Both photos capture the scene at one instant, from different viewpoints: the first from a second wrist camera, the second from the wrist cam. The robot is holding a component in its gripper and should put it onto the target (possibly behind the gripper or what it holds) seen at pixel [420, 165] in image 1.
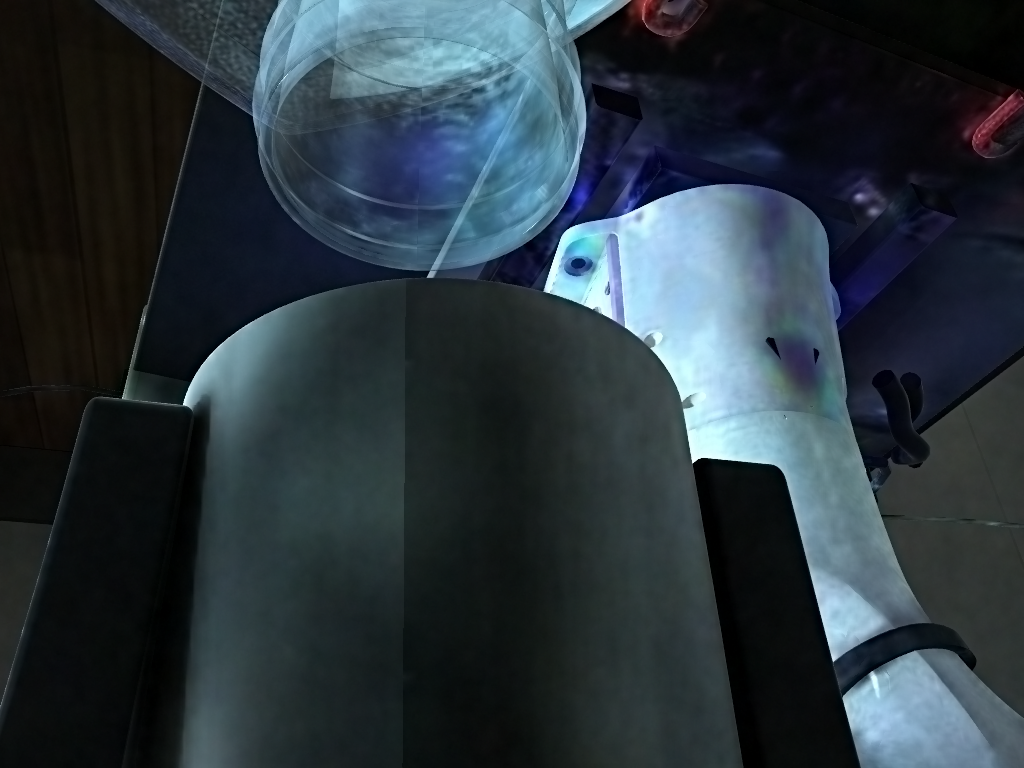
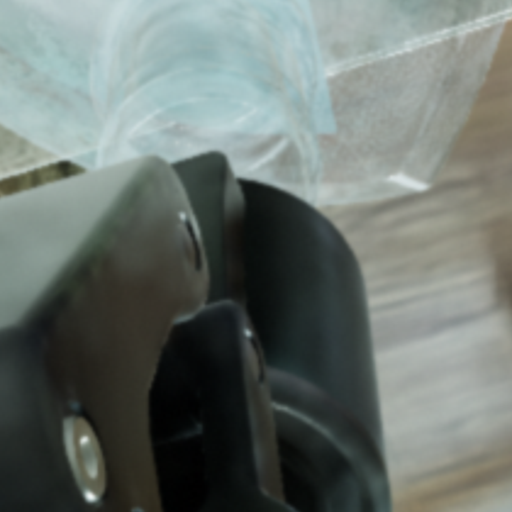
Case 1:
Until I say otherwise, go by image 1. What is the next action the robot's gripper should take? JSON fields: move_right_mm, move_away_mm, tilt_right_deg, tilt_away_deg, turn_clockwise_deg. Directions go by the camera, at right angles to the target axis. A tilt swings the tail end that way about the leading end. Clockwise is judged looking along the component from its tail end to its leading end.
{"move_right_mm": -2.1, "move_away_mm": -0.6, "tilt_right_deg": -1, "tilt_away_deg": 1, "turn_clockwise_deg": 0}
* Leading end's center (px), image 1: (437, 441)
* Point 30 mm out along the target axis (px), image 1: (415, 385)
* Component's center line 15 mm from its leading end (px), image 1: (439, 598)
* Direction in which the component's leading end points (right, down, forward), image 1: [-0.05, -0.79, 0.62]
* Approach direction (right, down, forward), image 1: [-0.04, -0.79, 0.61]
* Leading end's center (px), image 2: (213, 311)
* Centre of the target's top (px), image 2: (210, 191)
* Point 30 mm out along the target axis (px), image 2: (215, 300)
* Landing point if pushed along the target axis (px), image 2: (207, 180)
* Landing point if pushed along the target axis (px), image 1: (439, 170)
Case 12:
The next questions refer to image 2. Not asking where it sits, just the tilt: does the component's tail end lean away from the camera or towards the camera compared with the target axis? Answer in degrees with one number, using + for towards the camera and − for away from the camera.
0.4
